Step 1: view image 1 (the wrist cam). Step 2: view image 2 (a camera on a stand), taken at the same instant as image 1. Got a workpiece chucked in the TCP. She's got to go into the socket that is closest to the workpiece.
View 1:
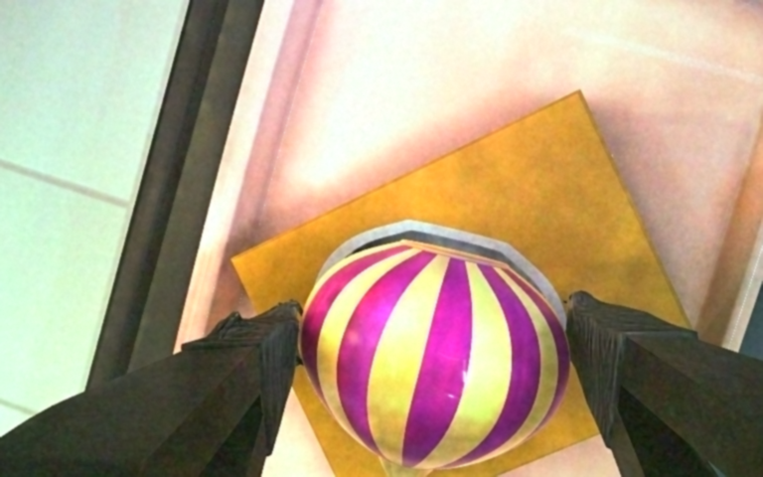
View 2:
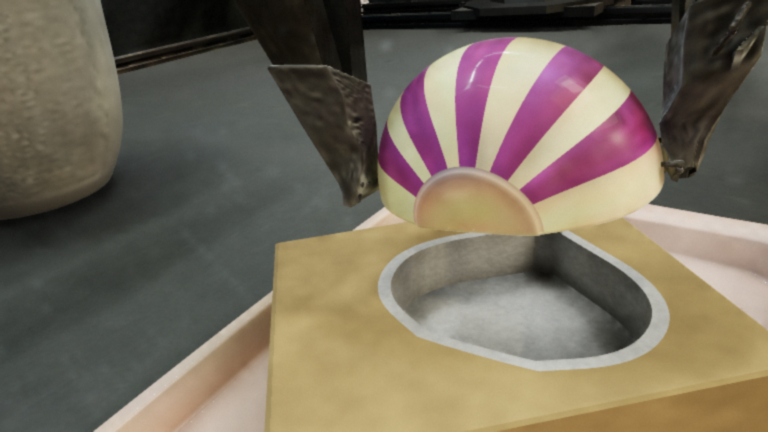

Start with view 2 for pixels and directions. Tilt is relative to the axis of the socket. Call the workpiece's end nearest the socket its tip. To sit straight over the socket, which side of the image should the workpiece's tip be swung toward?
Left

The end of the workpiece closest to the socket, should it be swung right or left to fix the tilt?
It should be swung left.
